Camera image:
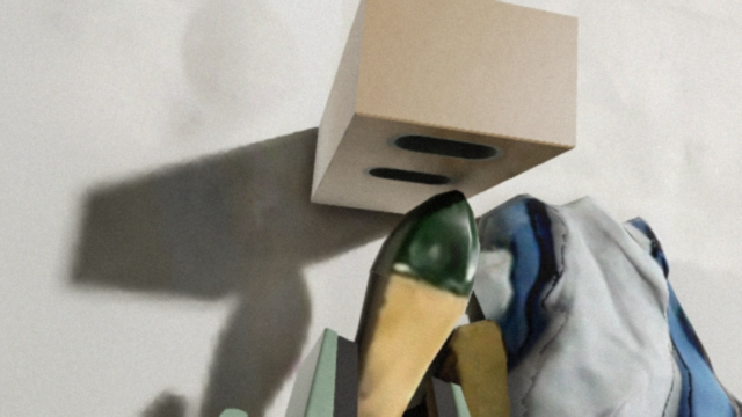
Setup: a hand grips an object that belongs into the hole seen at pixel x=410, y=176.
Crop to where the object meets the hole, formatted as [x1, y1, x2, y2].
[280, 67, 630, 417]
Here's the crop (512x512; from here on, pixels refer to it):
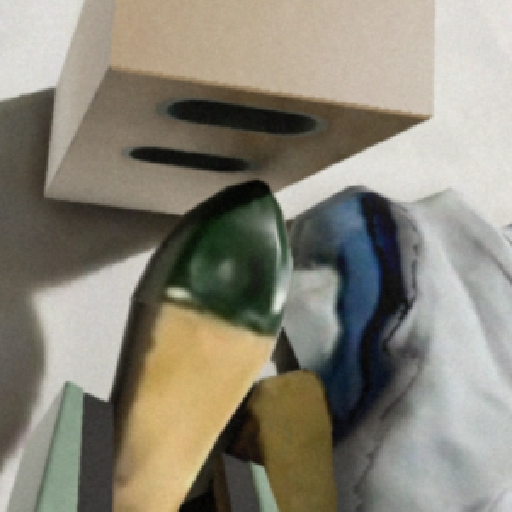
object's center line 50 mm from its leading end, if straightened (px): (249, 382)
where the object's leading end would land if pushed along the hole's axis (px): (261, 173)
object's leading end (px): (261, 183)

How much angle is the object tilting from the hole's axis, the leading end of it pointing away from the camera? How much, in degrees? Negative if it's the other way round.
5.2

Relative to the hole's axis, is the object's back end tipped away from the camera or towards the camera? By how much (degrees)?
towards, 5.2 degrees

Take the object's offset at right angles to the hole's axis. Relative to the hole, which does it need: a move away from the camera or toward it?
toward

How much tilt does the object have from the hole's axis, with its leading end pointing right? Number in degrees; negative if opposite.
18.6

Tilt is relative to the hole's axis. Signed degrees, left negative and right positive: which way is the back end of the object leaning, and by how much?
-18.6°
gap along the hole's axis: 2.6 mm
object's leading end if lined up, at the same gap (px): (189, 170)
